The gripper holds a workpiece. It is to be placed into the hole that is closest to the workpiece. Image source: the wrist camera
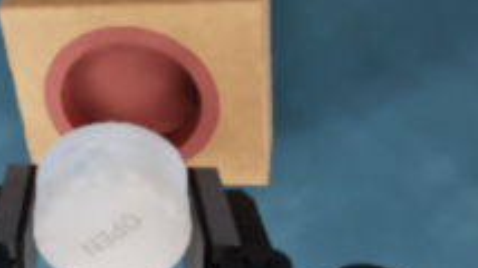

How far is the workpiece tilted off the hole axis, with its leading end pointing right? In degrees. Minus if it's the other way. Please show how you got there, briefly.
Leading end at [111, 183]
10 mm back along its center line: [111, 213]
If it were straight, that would be at [102, 213]
The difference has a component of 8.7 px right
At about 4.75 px/mm, that's 8.7 / 4.75 = 1.8 mm
Its tail end leans asin(1.8 / 10) = 10° that way, so its leading end points left
So: -10
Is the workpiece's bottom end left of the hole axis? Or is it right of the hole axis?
right
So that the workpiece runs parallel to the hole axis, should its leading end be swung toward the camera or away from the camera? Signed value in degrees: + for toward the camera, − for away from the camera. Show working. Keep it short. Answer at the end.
If it were straight, the workpiece would be seen about 42° from end-on
It's seen about 39° from end-on
Its tail end leans 42 - 39 = 3° toward the camera, so its leading end points away from the camera
So: 3
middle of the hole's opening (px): [129, 103]
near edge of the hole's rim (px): [146, 45]
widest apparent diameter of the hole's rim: 143 px
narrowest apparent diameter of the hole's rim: 115 px
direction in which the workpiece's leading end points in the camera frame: [0.06, -0.60, 0.80]
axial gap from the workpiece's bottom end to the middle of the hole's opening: 26.9 mm
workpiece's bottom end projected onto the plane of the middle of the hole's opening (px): [131, 112]
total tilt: 11°
